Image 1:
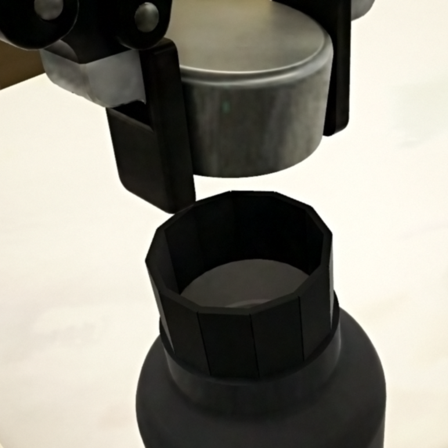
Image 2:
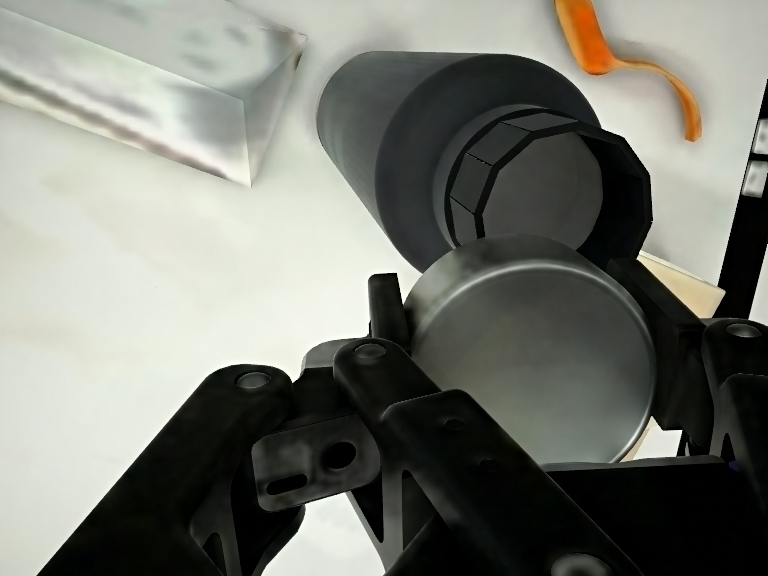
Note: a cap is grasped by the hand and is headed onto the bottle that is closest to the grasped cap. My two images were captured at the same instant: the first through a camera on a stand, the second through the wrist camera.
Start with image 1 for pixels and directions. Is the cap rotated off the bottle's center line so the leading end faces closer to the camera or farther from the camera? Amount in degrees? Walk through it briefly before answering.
Leading end at [223, 123]
20 mm back along its center line: [225, 46]
If it were straight, that would be at [211, 48]
The difference has a component of 1.9 px farther from the camera
At about 2.02 px/mm, that's 1.9 / 2.02 = 0.9 mm
Its back end leans asin(0.9 / 20) = 3° that way, so its leading end points closer to the camera
Answer: 3° closer

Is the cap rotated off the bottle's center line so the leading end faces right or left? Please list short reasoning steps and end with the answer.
Leading end at [223, 123]
20 mm back along its center line: [225, 46]
If it were straight, that would be at [211, 48]
The difference has a component of 14.0 px right
At about 4.35 px/mm, that's 14.0 / 4.35 = 3.2 mm
Its back end leans asin(3.2 / 20) = 9° that way, so its leading end points left
Answer: Left

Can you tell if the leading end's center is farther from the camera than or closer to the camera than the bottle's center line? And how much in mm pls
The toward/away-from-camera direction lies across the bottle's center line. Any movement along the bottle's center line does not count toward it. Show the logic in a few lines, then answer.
Image 1: leading end at [223, 123], bottle at [239, 246]
Image 2: leading end at [508, 344], bottle at [565, 218]
Let g be the gap along the axis, d the offset away from image 1's camera, and s the offset to the right in image 1
s ≈ 0.6 mm
In image 1 it looks 30.8 mm out along the axis: 0.75 g + 0.67 d = 30.8
In image 2 it looks 29.9 mm across the axis (down is positive): 0.99 d - 0.11 s = 29.9
Solving: g = 14.0 mm, d = 30.3 mm
Answer: 30.3 mm farther
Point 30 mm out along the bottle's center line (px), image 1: [222, 137]
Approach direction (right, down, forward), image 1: [0.07, 0.71, 0.70]
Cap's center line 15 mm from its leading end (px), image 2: [521, 370]
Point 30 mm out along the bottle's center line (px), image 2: [629, 251]
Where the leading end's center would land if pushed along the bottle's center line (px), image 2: [488, 321]
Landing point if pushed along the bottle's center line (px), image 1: [230, 170]

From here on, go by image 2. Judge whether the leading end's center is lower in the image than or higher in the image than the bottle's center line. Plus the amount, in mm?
24.5 mm lower

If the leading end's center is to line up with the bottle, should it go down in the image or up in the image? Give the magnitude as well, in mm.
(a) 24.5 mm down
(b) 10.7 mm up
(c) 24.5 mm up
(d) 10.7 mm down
c
